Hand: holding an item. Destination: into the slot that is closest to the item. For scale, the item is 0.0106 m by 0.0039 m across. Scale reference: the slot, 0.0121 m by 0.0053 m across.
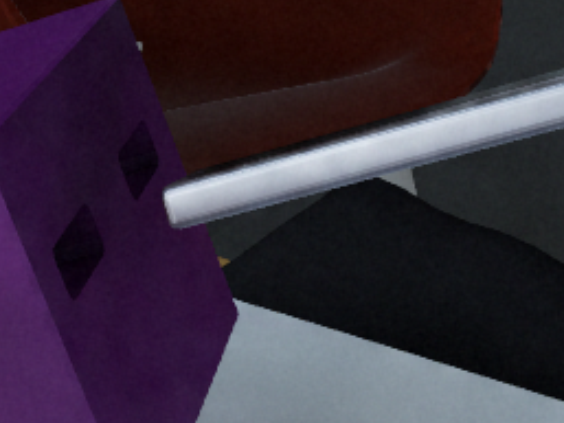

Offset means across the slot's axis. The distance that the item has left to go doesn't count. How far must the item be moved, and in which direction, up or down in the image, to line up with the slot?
1.9 mm down
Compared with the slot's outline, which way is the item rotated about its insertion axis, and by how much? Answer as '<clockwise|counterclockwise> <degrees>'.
clockwise 13
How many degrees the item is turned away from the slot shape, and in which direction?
13° clockwise
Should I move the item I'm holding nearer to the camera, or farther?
I should move it farther.
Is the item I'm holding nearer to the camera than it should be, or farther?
It's nearer than it should be.
